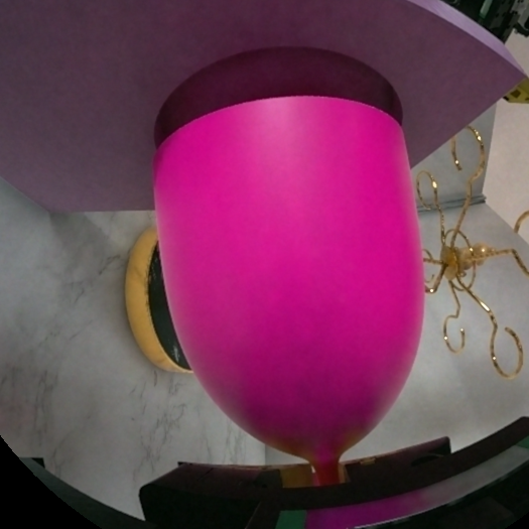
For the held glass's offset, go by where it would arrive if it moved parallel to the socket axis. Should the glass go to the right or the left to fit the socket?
It should go to the right.
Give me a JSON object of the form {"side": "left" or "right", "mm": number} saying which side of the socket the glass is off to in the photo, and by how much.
{"side": "left", "mm": 1.0}
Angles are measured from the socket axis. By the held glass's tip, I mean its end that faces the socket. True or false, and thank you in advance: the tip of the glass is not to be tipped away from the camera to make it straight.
False
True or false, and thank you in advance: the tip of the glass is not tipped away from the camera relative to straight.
True
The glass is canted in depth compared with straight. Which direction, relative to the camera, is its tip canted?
Toward the camera
